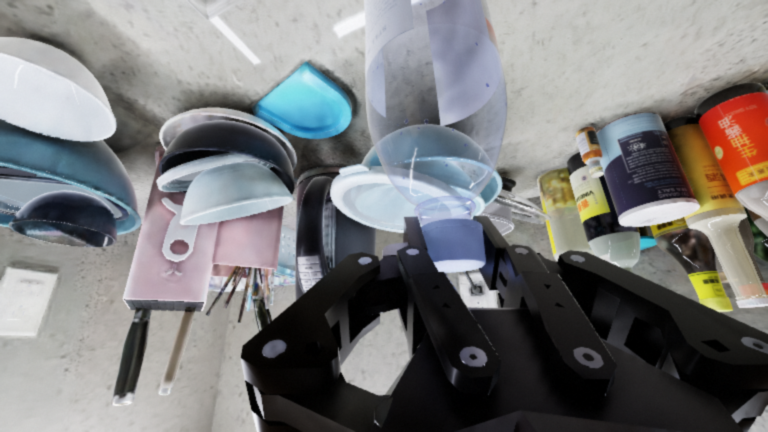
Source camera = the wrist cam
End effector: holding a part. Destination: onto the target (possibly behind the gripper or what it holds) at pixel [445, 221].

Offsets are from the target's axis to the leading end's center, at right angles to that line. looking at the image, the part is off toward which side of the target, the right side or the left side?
the right side
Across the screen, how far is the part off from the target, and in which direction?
1.8 mm to the right
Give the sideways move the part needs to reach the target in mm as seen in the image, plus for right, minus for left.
-1.8 mm
